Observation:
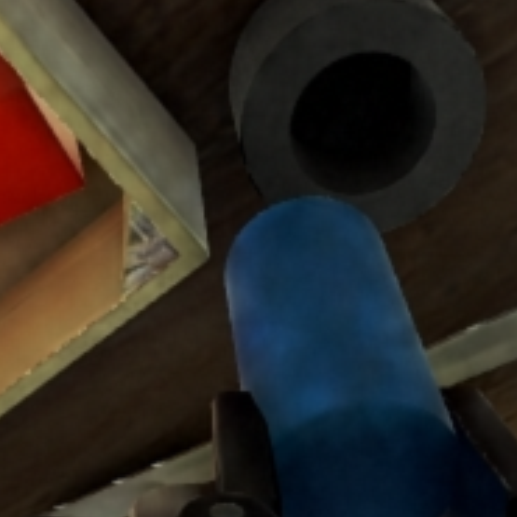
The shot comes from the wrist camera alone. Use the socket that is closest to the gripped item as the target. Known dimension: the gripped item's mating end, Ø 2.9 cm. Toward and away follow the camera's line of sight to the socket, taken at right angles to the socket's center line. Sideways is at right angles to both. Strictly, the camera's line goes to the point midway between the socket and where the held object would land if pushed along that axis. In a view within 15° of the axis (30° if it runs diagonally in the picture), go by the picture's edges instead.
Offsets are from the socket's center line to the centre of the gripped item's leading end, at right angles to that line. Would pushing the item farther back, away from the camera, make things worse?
Yes
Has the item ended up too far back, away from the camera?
Yes
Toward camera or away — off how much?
3.7 mm away from the camera.
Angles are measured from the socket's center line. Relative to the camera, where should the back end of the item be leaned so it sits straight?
Toward the camera
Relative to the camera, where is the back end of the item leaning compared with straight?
Away from the camera
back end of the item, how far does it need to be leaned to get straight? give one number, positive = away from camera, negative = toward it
-4°
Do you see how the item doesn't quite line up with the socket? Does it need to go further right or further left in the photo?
It needs to go further right.
